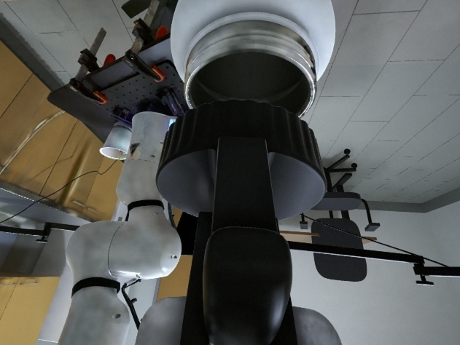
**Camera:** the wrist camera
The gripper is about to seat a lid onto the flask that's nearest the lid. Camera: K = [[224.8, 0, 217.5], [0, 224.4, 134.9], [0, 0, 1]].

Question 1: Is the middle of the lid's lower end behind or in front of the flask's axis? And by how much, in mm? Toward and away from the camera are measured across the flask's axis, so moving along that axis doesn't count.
10.0 mm behind
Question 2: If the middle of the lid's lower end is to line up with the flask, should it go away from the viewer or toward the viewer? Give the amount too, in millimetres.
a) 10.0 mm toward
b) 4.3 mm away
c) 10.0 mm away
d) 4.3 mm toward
a
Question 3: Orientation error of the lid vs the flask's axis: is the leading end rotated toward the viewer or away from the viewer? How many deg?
8° away
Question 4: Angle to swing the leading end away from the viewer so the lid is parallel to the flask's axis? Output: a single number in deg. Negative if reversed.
-8
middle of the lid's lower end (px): (238, 152)
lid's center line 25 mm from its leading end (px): (236, 202)
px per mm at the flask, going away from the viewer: 1.3
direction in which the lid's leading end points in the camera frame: [0.09, -0.76, 0.64]
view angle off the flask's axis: 50°
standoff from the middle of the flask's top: 22.8 mm
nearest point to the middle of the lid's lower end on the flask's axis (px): (246, 142)
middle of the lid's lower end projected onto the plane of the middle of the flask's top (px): (240, 114)
